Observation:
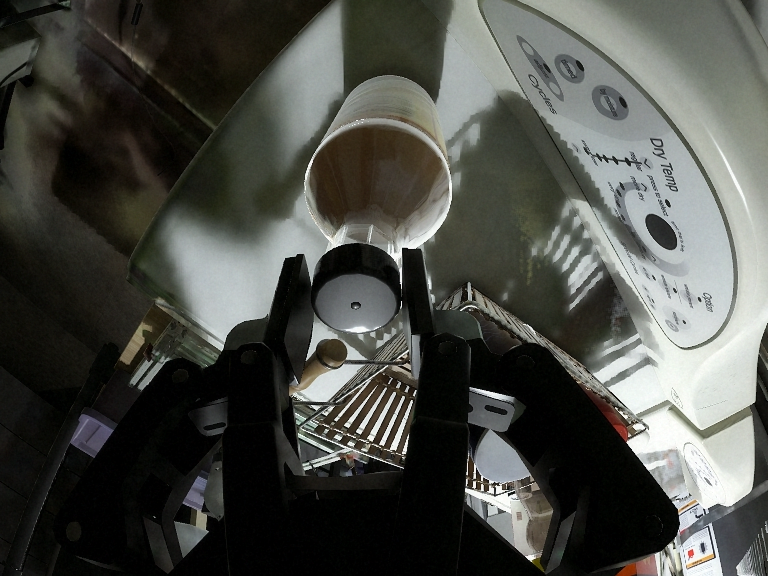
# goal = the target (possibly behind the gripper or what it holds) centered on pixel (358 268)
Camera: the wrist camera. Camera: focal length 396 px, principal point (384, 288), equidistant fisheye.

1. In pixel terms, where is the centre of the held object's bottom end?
(356, 278)
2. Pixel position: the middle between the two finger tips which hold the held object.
(355, 273)
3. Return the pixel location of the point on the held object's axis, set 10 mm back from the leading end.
(355, 298)
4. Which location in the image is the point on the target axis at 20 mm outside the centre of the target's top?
(350, 308)
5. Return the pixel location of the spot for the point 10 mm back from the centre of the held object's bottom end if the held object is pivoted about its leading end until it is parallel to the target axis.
(352, 298)
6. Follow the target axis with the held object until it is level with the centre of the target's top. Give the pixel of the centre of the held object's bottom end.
(358, 272)
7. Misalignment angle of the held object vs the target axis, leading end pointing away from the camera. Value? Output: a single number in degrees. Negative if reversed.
1
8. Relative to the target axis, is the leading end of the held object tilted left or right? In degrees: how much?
5° left
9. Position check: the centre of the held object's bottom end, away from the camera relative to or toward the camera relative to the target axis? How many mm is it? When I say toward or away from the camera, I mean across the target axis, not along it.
2.1 mm away
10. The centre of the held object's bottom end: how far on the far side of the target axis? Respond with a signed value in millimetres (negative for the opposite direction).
2.1
